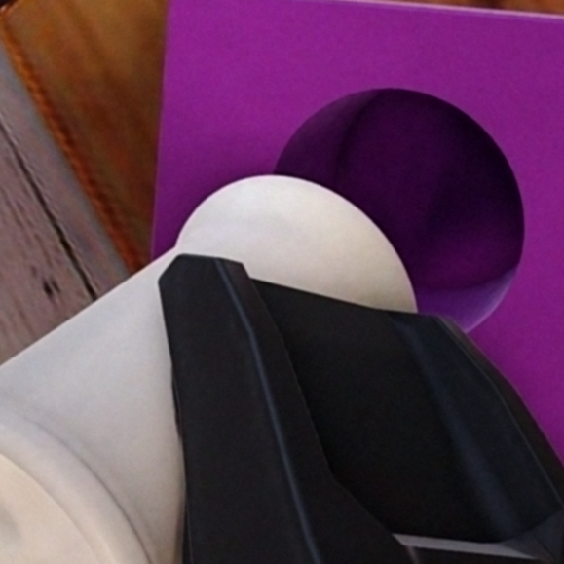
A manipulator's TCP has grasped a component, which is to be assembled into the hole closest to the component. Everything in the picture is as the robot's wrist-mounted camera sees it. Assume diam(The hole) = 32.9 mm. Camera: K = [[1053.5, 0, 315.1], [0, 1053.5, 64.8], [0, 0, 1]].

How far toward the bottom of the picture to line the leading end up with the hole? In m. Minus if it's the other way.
-0.0066
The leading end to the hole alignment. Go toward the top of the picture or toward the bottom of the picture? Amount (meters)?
up, 0.0066 m
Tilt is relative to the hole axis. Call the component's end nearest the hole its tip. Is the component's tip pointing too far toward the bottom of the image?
No
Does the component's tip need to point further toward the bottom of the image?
Yes
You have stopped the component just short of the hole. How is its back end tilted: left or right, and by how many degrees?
Left, 8.1°
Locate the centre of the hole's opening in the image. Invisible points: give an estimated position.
(390, 219)
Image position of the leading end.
(296, 299)
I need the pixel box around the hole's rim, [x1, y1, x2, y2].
[267, 88, 524, 349]
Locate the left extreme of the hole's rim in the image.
(267, 211)
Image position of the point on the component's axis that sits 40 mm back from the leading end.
(69, 511)
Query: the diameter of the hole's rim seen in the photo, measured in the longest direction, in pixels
268 px
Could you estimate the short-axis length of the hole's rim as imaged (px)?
250 px
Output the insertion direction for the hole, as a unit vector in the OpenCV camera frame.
[0.32, -0.05, 0.95]
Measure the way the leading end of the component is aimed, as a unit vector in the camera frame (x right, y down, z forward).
[0.44, -0.23, 0.87]
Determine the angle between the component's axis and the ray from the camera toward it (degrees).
37.8°
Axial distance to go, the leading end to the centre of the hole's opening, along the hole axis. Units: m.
0.0155 m
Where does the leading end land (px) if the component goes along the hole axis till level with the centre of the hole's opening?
(337, 268)
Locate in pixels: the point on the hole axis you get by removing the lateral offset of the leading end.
(356, 245)
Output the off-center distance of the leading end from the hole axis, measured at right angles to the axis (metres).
0.0096 m
